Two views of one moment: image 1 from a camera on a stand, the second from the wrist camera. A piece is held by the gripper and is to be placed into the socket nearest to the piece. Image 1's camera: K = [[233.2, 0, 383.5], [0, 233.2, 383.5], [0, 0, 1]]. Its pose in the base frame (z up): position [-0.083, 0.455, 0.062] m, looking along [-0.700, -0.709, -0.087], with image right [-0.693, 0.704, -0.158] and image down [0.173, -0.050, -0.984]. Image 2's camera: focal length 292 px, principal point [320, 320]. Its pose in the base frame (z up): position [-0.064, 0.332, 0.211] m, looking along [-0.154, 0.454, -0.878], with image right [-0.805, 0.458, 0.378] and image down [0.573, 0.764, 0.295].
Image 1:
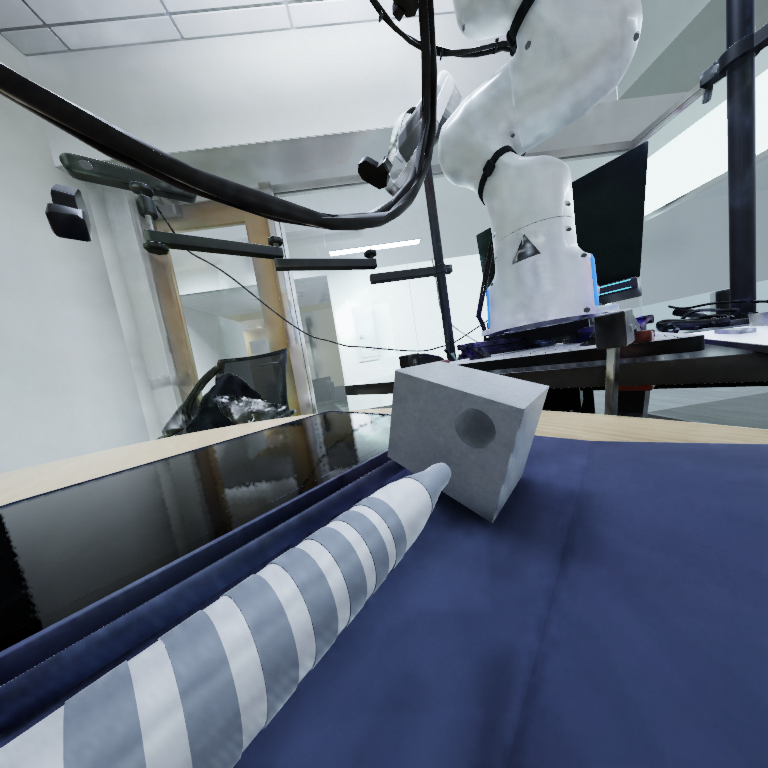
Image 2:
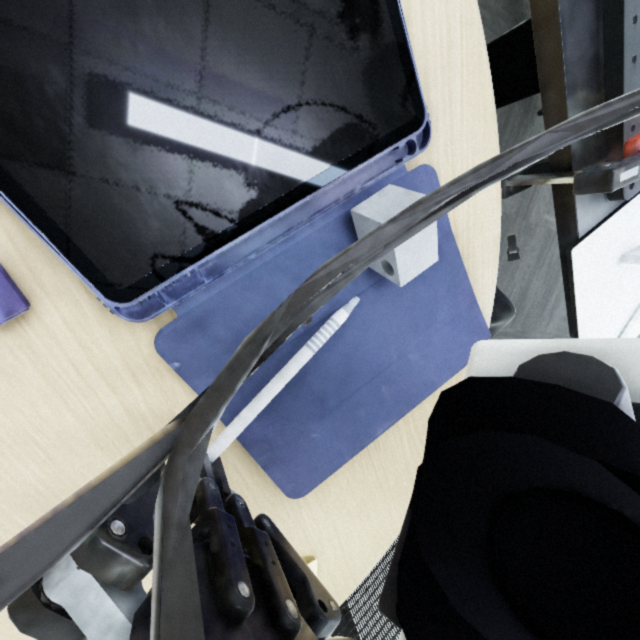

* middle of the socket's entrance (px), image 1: [473, 428]
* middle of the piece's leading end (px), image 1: [444, 470]
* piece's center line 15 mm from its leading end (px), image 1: [411, 500]
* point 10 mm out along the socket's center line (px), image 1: [459, 438]
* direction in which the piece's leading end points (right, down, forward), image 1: [0.59, -0.05, 0.81]
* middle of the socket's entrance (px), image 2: [387, 267]
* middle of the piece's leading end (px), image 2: [358, 297]
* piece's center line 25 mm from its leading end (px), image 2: [334, 322]
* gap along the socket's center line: 29 mm
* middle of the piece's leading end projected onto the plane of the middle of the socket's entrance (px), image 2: [390, 274]
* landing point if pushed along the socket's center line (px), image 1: [491, 429]
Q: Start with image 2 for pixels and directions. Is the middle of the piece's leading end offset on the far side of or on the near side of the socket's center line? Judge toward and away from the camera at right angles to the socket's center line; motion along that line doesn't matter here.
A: far side
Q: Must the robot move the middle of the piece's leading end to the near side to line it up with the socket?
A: yes
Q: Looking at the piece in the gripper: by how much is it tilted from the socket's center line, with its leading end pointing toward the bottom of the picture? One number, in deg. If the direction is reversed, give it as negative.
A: -11
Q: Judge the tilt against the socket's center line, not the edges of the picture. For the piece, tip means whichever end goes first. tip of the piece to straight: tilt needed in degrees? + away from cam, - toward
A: -2°
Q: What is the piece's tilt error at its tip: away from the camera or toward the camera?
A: The tip is off by 2° away from the camera.
